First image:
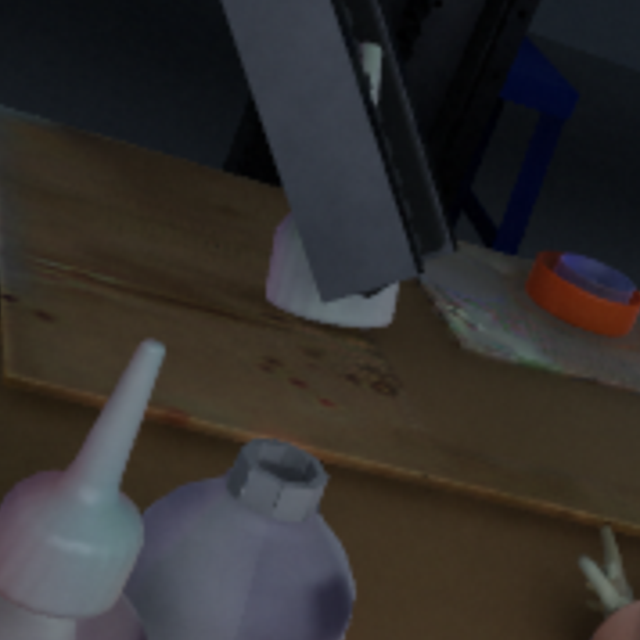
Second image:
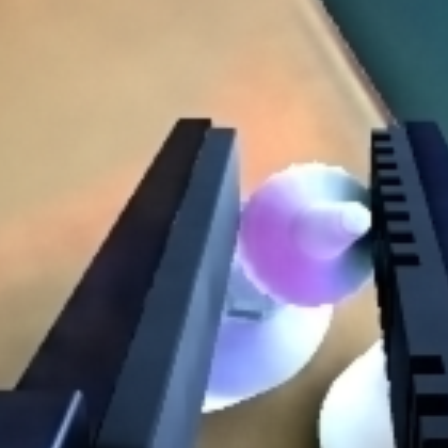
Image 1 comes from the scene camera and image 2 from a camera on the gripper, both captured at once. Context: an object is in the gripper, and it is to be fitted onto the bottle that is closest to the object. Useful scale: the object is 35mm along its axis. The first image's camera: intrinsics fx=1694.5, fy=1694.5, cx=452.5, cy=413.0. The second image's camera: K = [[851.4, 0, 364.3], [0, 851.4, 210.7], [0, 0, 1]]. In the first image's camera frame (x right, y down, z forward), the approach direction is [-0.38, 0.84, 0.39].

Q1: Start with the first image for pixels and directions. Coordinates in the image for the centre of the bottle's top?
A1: (285, 462)
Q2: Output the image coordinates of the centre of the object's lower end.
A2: (329, 312)
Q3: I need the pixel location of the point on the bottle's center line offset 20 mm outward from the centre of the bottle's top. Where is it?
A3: (337, 338)
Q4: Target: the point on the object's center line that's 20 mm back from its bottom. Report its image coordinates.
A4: (353, 162)
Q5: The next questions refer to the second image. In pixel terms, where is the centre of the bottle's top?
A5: (251, 271)
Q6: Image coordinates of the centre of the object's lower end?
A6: (302, 238)
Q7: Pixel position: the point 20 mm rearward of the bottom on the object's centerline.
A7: (325, 228)
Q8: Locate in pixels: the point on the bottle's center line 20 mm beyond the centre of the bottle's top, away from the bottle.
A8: (262, 234)
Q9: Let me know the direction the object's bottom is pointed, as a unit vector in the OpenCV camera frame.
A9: [-0.19, 0.08, 0.98]
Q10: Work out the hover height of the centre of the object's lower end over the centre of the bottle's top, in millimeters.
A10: 24.5
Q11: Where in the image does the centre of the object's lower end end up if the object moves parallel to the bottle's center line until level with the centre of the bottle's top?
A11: (281, 282)
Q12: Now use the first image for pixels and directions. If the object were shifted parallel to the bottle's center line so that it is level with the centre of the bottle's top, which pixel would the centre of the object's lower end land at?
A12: (264, 469)
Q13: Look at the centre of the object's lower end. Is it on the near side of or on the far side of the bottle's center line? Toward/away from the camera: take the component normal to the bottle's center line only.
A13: Near side
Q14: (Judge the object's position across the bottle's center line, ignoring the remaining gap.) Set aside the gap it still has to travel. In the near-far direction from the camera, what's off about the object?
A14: It's too near the camera.
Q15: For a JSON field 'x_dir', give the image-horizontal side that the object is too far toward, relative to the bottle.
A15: left
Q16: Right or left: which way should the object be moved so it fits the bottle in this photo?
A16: right
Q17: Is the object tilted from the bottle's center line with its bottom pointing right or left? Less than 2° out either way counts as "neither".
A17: Right
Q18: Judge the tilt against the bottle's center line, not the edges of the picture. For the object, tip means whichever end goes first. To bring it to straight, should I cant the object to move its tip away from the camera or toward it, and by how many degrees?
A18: Tip away from the camera, 2°
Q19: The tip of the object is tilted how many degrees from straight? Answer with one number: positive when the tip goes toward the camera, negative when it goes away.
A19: +2°
